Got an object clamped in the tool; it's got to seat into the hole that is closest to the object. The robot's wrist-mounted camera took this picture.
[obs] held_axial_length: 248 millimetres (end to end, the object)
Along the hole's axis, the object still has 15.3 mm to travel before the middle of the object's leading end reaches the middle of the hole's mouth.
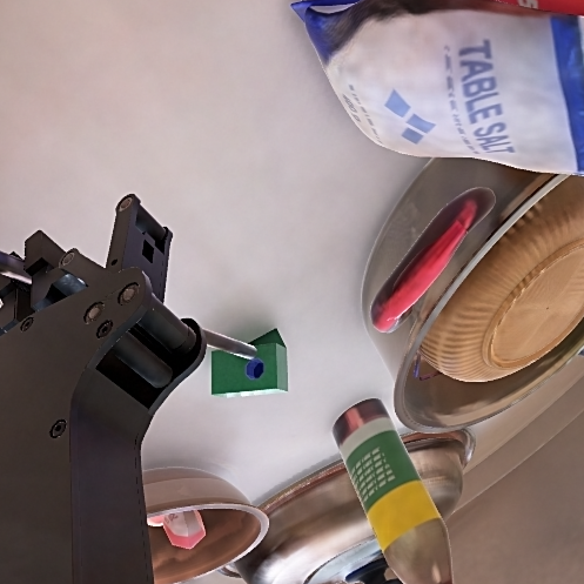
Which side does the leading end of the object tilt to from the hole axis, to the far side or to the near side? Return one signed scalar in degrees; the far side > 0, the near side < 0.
0
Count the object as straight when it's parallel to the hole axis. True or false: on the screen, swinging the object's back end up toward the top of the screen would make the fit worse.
False
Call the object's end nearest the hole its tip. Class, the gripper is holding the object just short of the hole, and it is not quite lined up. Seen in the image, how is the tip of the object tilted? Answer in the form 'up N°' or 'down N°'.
up 2°
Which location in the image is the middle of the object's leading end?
(251, 352)
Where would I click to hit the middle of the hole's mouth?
(254, 368)
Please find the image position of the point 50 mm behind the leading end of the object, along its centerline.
(223, 343)
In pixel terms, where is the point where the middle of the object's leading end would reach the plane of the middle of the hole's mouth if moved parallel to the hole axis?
(258, 355)
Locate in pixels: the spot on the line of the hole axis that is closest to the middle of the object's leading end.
(247, 366)
